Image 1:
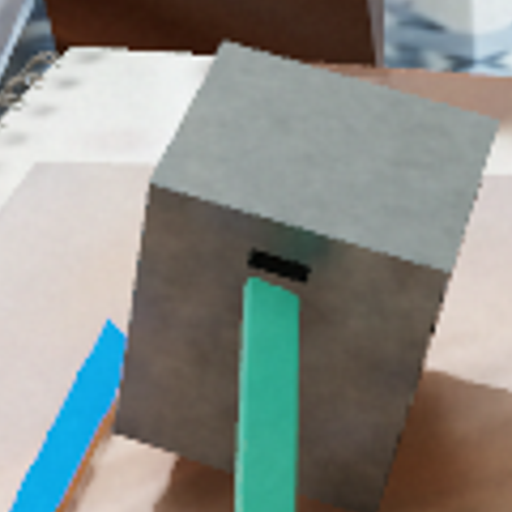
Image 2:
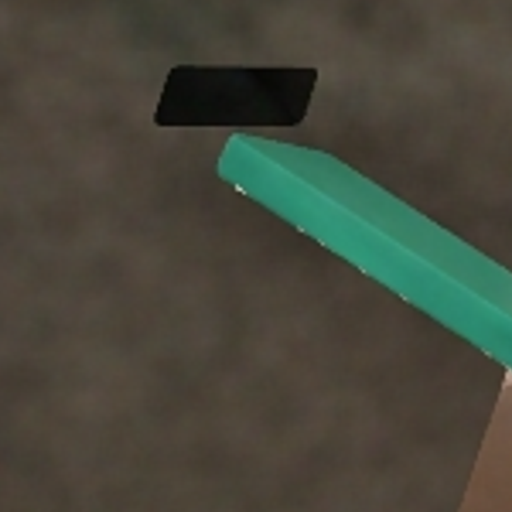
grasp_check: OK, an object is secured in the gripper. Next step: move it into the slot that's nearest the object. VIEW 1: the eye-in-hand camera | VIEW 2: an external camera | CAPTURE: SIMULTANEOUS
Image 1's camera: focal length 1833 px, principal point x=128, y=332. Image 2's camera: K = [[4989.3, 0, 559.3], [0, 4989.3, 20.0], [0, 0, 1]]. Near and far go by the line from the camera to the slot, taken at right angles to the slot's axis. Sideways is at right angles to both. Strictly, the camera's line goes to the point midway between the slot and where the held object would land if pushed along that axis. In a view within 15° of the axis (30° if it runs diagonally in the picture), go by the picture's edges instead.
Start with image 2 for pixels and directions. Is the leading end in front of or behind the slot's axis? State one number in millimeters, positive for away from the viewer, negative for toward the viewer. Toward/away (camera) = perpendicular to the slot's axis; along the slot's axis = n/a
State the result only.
+1.3
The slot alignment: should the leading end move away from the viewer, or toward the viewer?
toward
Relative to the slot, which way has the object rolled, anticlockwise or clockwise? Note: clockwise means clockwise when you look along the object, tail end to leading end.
clockwise
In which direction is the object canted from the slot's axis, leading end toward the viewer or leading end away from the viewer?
toward
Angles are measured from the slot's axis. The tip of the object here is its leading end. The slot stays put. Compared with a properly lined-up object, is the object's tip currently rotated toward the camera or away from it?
The tip is rotated 10° toward the camera.
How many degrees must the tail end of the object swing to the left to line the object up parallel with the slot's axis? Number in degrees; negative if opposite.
+10
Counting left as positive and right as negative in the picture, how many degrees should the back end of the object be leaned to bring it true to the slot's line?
10°
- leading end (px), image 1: x=271, y=289
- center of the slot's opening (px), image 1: x=278, y=266
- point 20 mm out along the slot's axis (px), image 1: x=244, y=345
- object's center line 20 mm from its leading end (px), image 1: x=269, y=373
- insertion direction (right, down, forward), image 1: [0.32, -0.64, 0.70]
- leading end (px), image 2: x=263, y=157
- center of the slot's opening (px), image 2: x=236, y=96
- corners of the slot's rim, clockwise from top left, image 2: x=170, y=65, x=320, y=67, x=301, y=125, x=151, y=125
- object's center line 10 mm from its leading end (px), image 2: x=386, y=238
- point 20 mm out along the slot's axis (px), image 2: x=414, y=277
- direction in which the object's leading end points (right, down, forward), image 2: [-0.71, -0.43, 0.55]
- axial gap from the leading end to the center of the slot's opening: 3.8 mm
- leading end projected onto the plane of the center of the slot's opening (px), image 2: x=231, y=124
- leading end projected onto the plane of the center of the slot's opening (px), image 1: x=278, y=274
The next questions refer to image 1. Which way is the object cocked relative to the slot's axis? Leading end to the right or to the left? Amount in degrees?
14° left
